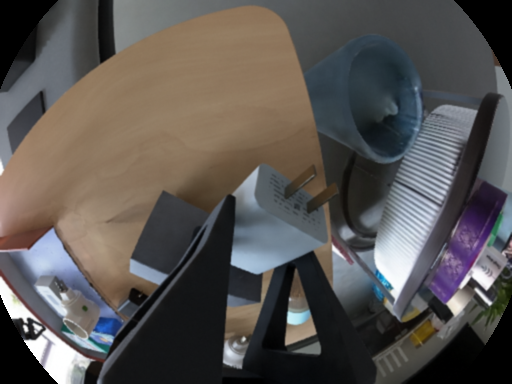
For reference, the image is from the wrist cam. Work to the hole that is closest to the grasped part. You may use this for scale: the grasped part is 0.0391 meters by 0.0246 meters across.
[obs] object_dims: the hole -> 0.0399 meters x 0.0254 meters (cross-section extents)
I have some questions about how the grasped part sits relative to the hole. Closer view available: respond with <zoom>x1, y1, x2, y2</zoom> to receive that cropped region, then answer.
<zoom>120, 110, 370, 360</zoom>
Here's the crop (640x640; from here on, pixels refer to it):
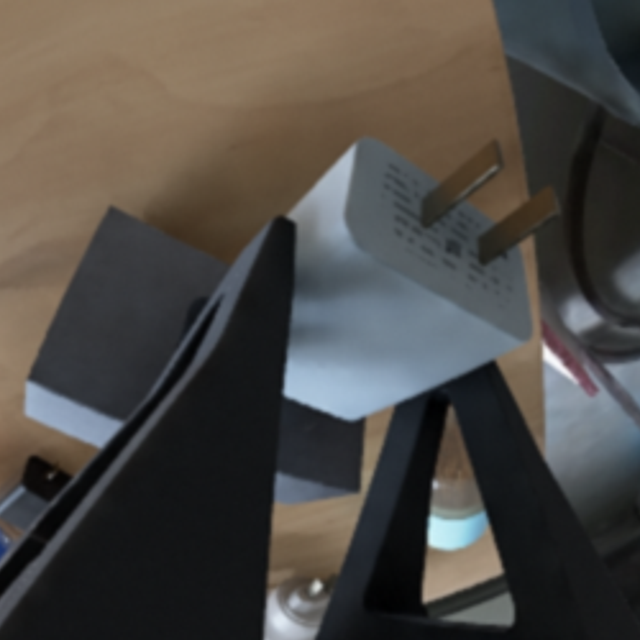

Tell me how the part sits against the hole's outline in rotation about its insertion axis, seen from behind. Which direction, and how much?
Clockwise, 3 degrees

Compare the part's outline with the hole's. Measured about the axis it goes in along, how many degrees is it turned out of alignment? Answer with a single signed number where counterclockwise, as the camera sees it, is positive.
-3 degrees

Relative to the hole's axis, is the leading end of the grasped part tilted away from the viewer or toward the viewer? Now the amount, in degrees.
0 deg

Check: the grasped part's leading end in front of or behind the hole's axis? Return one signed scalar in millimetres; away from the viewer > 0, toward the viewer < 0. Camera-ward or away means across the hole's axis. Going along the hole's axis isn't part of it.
+0.5

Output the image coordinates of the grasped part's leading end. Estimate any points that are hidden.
(295, 348)

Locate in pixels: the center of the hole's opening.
(254, 365)

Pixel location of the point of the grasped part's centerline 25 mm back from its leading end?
(364, 301)

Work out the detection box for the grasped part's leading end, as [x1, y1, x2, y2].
[200, 266, 370, 426]

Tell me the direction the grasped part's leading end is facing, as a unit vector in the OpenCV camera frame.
[-0.58, 0.54, 0.61]

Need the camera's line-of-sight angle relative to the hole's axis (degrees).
32 deg

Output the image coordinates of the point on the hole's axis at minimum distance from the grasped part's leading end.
(288, 341)

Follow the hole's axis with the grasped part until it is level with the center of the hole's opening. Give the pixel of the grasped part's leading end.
(260, 371)
